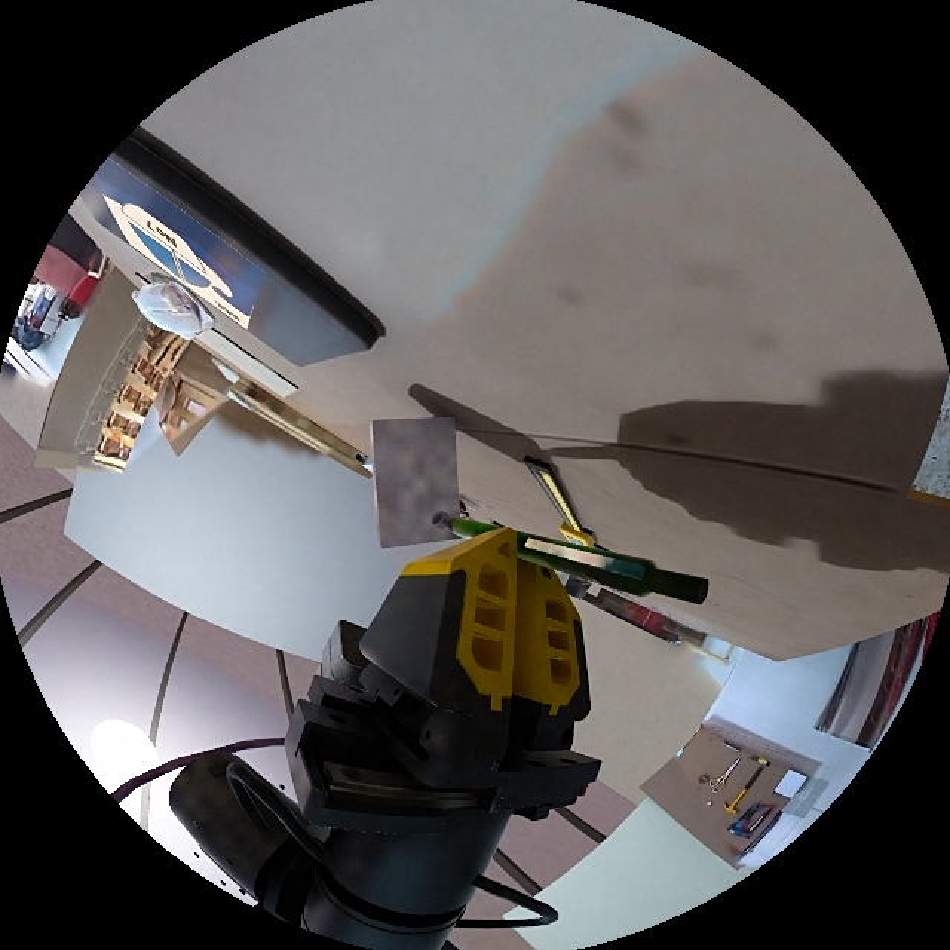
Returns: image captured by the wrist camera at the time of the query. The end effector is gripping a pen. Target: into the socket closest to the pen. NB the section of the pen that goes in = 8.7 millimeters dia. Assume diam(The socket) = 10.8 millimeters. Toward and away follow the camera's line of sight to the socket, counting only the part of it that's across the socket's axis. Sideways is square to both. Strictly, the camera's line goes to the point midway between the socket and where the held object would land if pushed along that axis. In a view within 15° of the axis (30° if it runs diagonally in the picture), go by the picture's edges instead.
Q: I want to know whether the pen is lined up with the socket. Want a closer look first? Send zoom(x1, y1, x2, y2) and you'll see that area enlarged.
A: zoom(360, 420, 510, 570)
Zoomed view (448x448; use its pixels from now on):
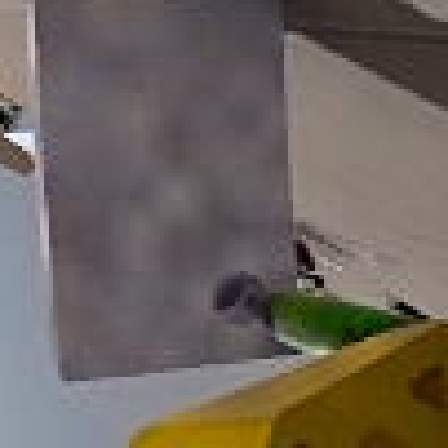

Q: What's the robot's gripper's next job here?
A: Swing the pen's tail end 5.1° toward the bottom of the picture and 4.0° nearer to the camera, pivoting on its leading end. Then guide it straight in.

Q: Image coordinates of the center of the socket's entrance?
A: (240, 299)

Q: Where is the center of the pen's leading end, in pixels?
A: (248, 301)

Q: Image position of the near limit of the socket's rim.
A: (217, 285)

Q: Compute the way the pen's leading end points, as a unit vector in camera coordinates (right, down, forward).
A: [-0.45, 0.01, 0.89]

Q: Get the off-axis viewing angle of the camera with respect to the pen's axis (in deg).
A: 22.7°

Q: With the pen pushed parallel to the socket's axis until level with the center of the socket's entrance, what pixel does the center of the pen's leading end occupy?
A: (240, 297)
